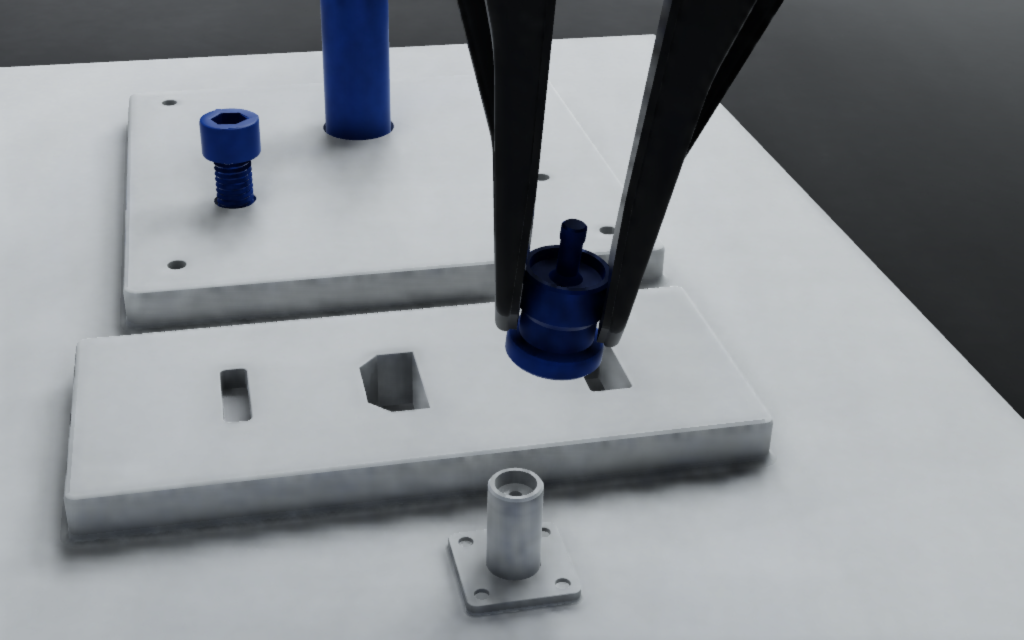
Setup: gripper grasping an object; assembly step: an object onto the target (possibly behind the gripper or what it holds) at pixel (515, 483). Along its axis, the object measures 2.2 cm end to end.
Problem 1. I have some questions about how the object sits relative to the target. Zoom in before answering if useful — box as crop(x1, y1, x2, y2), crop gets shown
crop(260, 130, 740, 610)
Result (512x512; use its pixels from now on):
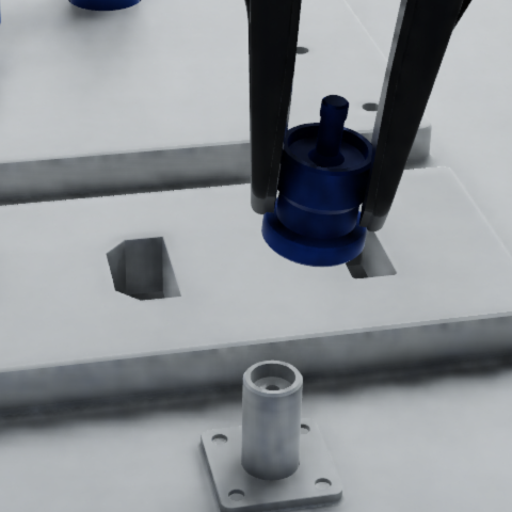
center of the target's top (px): (272, 376)
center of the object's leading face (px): (312, 238)
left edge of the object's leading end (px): (260, 231)
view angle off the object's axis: 56°
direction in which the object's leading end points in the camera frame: [-0.12, 0.83, 0.54]
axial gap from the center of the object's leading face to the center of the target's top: 18 mm
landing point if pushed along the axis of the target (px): (307, 347)
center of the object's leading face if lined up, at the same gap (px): (276, 264)

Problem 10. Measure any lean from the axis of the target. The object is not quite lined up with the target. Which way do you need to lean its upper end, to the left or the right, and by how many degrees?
To the left, 6°

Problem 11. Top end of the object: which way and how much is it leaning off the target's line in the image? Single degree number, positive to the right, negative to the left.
6°

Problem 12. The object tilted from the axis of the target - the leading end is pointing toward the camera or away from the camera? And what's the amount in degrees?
away, 3°

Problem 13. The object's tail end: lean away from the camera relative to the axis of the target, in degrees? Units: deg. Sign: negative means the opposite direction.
-3

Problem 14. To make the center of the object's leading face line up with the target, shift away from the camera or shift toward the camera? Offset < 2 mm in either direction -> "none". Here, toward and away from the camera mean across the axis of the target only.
toward

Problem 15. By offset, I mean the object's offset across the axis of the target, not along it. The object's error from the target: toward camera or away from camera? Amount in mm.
Away from camera, 7 mm.
